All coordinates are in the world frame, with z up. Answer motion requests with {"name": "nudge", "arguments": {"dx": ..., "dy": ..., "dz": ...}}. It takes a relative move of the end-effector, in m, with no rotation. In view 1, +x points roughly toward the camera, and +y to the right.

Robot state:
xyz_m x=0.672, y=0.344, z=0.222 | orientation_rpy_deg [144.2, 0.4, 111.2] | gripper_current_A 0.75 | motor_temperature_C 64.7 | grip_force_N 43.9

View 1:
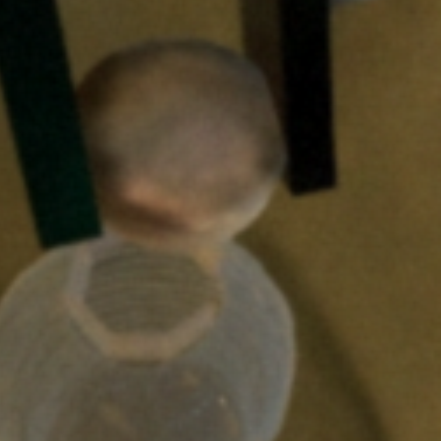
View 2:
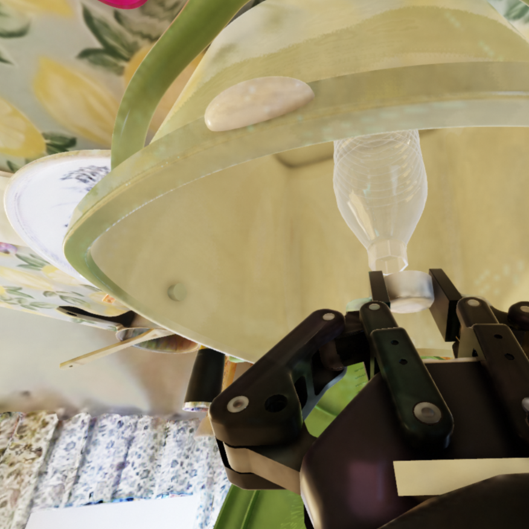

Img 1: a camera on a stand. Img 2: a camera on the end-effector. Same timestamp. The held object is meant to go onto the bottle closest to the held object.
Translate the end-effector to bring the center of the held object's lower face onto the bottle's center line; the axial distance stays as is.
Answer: {"name": "nudge", "arguments": {"dx": 0.012, "dy": -0.002, "dz": 0.000}}
